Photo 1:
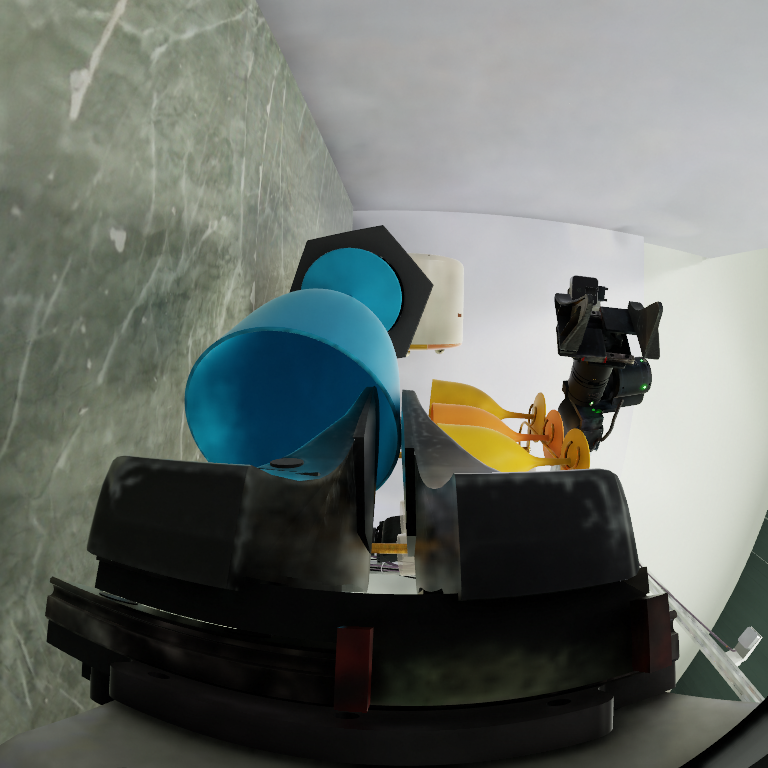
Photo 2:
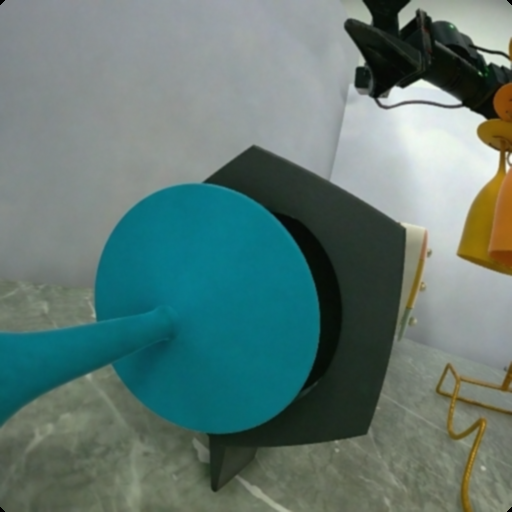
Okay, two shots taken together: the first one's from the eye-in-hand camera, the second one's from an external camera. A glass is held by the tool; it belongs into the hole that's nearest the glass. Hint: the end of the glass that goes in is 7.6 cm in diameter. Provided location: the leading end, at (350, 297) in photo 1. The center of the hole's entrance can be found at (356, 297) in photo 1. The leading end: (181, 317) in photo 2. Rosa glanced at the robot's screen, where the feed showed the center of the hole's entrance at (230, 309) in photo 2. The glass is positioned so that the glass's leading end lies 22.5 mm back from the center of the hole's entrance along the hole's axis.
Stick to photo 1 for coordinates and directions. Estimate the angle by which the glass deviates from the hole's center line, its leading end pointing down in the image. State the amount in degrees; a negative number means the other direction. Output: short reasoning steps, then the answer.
Leading end at (350, 297)
50 mm back along its center line: (338, 320)
If it were straight, that would be at (338, 299)
The difference has a component of 21.5 px down in the image
At about 1.6 px/mm, that's 21.5 / 1.6 = 13.4 mm
Its back end leans asin(13.4 / 50) = 16° that way, so its leading end points up in the image
So: -16
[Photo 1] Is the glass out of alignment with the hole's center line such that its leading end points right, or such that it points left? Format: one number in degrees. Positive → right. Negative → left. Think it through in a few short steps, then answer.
Leading end at (350, 297)
50 mm back along its center line: (338, 320)
If it were straight, that would be at (338, 299)
The difference has a component of 0.7 px left
At about 1.59 px/mm, that's 0.7 / 1.59 = 0.4 mm
Its back end leans asin(0.4 / 50) = 0° that way
So: 0
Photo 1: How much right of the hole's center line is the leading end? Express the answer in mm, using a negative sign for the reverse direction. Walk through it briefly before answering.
Leading end at (350, 297), hole at (356, 297)
Gap along the axis ≈ 22.5 mm
Pushed straight in, it lands at (354, 296)
Its miss has a component of 1.3 px left
Scale that way ≈ 1.23 px/mm
Offset = 1.3 / 1.23 = 1.1 mm
So: -1.1
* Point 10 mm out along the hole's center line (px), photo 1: (354, 298)
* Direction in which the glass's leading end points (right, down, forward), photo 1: [0.07, -0.50, 0.86]
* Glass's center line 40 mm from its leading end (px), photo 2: (57, 357)
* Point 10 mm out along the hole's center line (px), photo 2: (212, 312)
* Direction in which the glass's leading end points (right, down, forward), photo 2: [0.27, 0.03, 0.96]
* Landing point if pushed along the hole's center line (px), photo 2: (228, 311)
